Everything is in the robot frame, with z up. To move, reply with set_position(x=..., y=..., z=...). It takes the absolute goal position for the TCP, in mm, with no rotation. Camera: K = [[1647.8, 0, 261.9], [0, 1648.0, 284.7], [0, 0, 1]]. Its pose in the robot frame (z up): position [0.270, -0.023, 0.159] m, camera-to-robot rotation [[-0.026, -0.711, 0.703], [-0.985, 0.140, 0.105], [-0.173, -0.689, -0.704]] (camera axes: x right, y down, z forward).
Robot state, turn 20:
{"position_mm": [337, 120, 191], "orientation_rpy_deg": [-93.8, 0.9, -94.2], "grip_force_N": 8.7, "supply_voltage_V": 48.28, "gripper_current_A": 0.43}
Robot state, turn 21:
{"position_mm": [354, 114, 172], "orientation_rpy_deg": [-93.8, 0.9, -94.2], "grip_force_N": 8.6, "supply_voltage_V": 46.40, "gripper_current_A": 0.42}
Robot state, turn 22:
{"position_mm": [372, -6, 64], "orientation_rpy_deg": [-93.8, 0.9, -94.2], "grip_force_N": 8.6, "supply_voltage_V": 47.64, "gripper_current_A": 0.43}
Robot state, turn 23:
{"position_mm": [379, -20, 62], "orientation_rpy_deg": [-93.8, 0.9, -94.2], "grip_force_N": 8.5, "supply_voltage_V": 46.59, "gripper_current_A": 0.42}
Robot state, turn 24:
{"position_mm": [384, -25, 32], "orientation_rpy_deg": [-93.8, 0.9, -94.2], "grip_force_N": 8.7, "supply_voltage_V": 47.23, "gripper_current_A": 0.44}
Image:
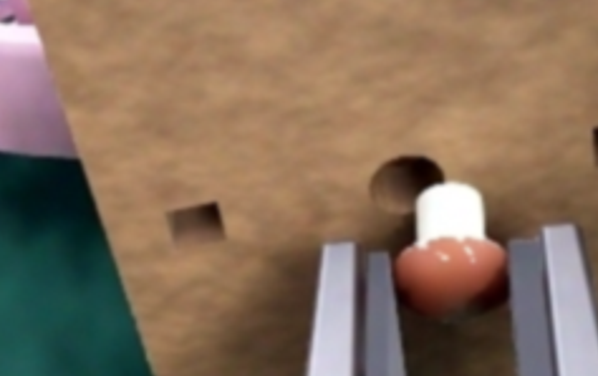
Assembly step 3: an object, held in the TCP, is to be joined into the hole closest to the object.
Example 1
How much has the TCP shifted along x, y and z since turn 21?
[30, -139, -140]

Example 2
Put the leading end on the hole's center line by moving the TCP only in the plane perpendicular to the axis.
set_position(x=384, y=-21, z=35)
